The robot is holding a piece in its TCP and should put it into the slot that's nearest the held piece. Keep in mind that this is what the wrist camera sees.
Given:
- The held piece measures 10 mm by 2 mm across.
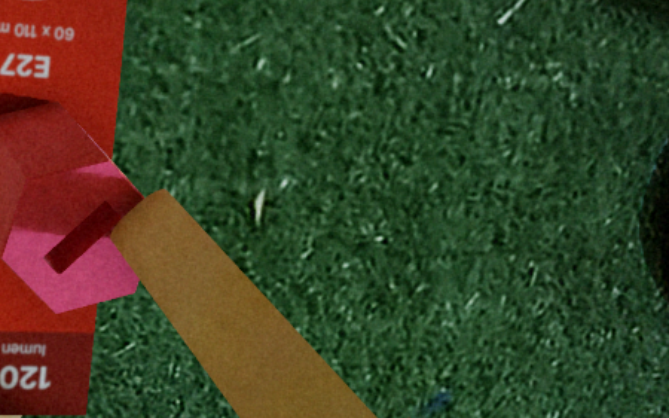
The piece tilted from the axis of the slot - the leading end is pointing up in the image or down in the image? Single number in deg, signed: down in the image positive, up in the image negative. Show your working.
Leading end at (137, 213)
50 mm back along its center line: (244, 343)
If it were straight, that would be at (240, 334)
The difference has a component of 9.3 px down in the image
At about 8.83 px/mm, that's 9.3 / 8.83 = 1.1 mm
Its rear end leans asin(1.1 / 50) = 1° that way, so its leading end points up in the image
Answer: -1
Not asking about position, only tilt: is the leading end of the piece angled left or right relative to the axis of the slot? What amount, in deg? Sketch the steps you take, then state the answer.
Leading end at (137, 213)
50 mm back along its center line: (244, 343)
If it were straight, that would be at (240, 334)
The difference has a component of 4.6 px right
At about 9.0 px/mm, that's 4.6 / 9.0 = 0.5 mm
Its rear end leans asin(0.5 / 50) = 1° that way, so its leading end points left
Answer: 1 degree left
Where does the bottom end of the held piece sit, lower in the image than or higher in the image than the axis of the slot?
Higher
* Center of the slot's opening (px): (82, 237)
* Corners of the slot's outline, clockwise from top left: (42, 258), (105, 200), (122, 218), (59, 275)
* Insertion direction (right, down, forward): [-0.29, -0.20, 0.93]
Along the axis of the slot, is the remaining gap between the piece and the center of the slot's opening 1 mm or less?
Yes
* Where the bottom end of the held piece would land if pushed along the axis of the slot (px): (136, 211)
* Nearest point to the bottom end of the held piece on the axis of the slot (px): (83, 239)
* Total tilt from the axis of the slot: 1 degree
